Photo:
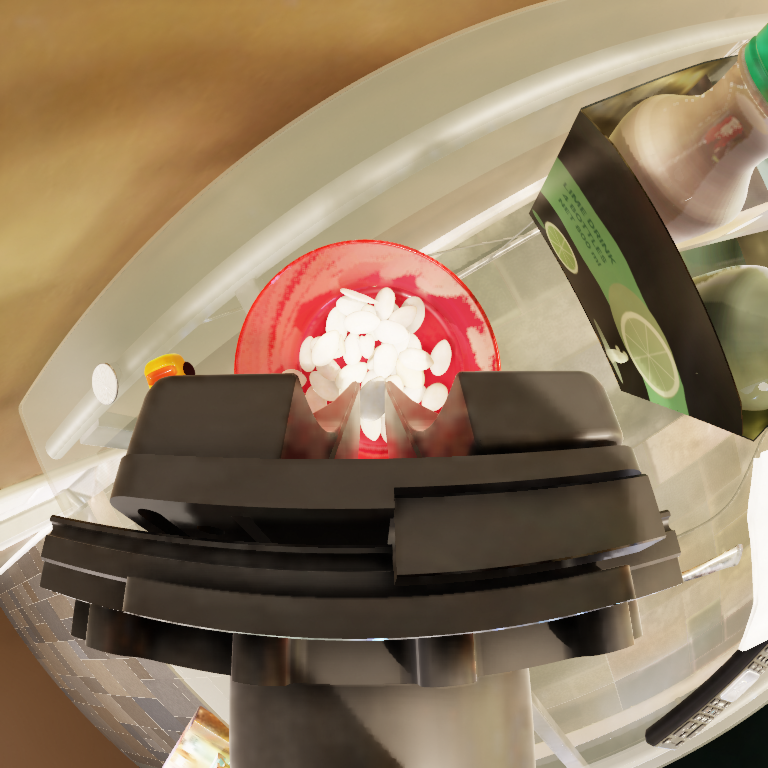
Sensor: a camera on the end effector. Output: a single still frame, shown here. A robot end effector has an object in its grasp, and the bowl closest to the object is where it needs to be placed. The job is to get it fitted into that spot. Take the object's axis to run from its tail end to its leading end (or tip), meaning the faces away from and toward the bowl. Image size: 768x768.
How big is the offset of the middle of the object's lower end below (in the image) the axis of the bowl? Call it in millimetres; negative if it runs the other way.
7
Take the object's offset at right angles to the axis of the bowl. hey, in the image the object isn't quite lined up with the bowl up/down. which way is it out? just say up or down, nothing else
down
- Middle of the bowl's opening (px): x=357, y=380
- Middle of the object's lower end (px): x=373, y=398
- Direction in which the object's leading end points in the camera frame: [0.10, -0.16, 0.98]
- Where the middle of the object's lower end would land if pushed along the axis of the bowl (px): x=375, y=397
